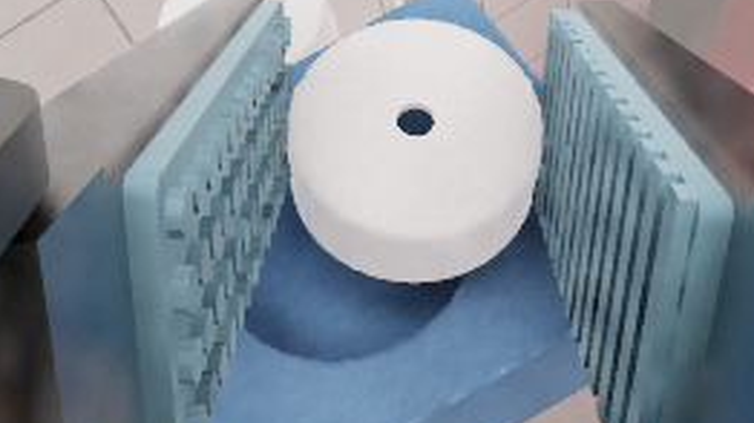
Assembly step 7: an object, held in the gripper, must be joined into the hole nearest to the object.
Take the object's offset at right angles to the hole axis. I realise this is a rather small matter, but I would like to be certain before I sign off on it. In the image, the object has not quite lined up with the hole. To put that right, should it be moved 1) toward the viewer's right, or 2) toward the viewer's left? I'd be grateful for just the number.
2
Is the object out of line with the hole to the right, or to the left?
right
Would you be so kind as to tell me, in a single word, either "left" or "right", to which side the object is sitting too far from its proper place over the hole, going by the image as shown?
right
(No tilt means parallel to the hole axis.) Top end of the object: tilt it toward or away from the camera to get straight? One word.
away
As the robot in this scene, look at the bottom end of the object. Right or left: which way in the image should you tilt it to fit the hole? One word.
right
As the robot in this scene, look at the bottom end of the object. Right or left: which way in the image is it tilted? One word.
left
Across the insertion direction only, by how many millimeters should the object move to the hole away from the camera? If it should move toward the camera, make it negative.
-1 mm
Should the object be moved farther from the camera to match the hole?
No
